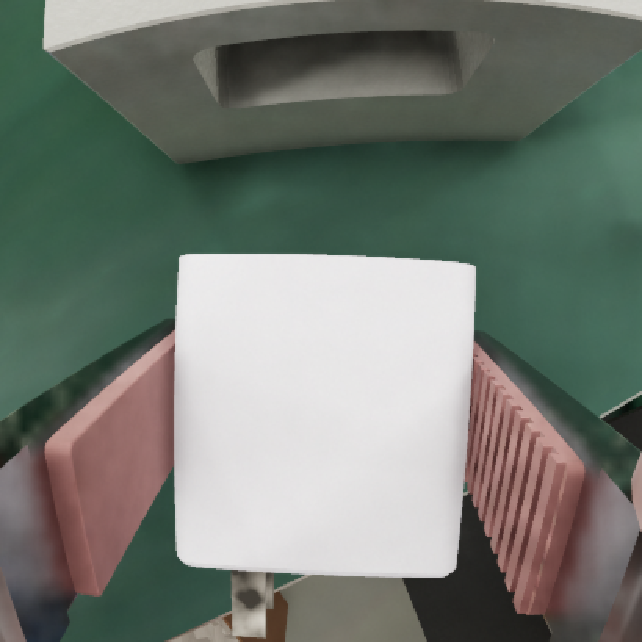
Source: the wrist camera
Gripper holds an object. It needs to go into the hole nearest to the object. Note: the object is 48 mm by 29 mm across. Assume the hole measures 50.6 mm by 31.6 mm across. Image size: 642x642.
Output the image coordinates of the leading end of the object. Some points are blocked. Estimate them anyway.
[328, 269]

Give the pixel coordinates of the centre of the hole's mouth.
[343, 69]

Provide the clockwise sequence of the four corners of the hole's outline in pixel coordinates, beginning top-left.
[187, 51], [501, 33], [459, 94], [221, 111]

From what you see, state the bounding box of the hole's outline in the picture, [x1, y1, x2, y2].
[187, 33, 501, 111]

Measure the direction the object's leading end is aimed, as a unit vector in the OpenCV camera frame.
[0.04, -0.99, -0.15]

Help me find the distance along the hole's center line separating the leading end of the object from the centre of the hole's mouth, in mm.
38.3 mm

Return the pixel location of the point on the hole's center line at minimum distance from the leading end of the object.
[362, 266]

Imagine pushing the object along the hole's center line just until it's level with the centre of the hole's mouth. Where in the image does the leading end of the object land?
[309, 71]

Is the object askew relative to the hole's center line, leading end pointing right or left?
right

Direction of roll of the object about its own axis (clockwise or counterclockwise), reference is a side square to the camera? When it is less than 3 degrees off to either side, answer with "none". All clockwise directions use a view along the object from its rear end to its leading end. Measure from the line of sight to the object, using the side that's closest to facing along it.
none

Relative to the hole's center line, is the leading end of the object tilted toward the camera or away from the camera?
away

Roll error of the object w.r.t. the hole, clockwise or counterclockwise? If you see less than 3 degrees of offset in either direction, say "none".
none

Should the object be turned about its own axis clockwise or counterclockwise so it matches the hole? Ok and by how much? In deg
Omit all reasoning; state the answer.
clockwise, 1 degree

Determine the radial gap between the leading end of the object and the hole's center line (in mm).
6.2 mm
